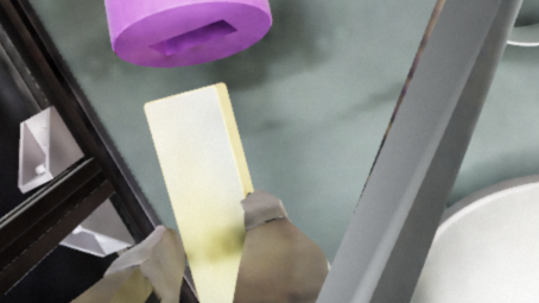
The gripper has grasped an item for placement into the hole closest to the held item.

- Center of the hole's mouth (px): (193, 38)
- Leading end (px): (184, 92)
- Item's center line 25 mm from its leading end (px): (204, 166)
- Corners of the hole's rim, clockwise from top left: (147, 46), (222, 19), (238, 30), (166, 55)
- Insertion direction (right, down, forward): [-0.18, -0.97, 0.16]
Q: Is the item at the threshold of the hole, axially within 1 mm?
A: No
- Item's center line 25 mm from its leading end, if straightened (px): (197, 168)
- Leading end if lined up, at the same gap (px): (202, 87)
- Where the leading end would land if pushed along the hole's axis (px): (175, 44)
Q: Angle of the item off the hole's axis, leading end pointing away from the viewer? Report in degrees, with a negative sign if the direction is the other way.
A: -17.1
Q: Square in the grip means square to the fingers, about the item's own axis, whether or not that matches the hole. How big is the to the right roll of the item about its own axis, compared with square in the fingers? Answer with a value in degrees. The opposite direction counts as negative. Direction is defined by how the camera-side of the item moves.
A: -5.6
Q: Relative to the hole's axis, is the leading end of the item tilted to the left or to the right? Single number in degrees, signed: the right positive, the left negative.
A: -4.9
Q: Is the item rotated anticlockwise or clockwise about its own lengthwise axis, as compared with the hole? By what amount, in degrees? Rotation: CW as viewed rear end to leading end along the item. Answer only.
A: 3.3 degrees clockwise
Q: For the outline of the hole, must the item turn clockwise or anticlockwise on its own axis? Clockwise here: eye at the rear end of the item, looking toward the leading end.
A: Anticlockwise
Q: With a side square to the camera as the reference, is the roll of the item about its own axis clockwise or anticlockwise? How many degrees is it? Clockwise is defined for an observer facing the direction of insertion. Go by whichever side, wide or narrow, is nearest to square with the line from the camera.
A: 21.6 degrees anticlockwise
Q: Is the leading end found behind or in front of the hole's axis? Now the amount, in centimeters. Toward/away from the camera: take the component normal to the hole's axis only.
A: 0.2 cm behind
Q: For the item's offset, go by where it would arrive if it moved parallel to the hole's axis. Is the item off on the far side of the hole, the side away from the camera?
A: Yes
